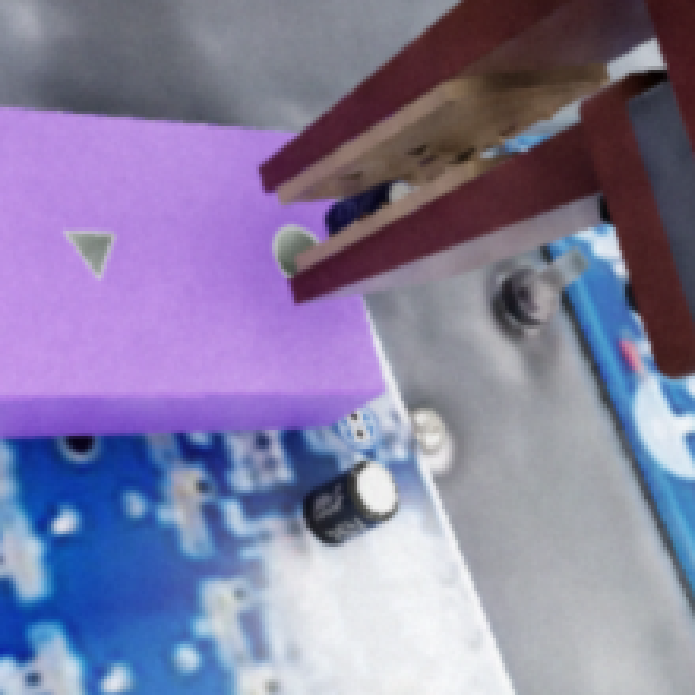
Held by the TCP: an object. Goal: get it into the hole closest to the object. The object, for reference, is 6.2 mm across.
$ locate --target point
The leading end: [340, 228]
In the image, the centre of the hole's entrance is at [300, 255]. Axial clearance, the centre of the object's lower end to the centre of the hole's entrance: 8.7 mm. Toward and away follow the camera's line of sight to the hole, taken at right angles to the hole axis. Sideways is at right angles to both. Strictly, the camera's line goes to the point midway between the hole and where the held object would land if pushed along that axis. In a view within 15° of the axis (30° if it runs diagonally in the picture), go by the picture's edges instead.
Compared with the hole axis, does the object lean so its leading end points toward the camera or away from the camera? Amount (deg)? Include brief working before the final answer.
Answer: Leading end at [340, 228]
10 mm back along its center line: [397, 203]
If it were straight, that would be at [389, 193]
The difference has a component of 1.9 px away from the camera
At about 5.55 px/mm, that's 1.9 / 5.55 = 0.3 mm
Its tail end leans asin(0.3 / 10) = 2° that way, so its leading end points toward the camera
Final answer: toward, 2°
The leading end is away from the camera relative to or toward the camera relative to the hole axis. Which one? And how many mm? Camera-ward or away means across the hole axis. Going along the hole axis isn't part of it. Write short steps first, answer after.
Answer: Leading end at [340, 228], hole at [300, 255]
Gap along the axis ≈ 8.7 mm
Pushed straight in, it lands at [300, 256]
Its miss has a component of 0.4 px toward the camera
Scale that way ≈ 5.56 px/mm
Offset = 0.4 / 5.56 = 0.1 mm
Final answer: toward, 0.1 mm
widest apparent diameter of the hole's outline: 58 px
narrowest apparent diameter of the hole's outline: 41 px
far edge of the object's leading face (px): [354, 218]
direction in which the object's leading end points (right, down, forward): [-0.65, 0.32, 0.69]
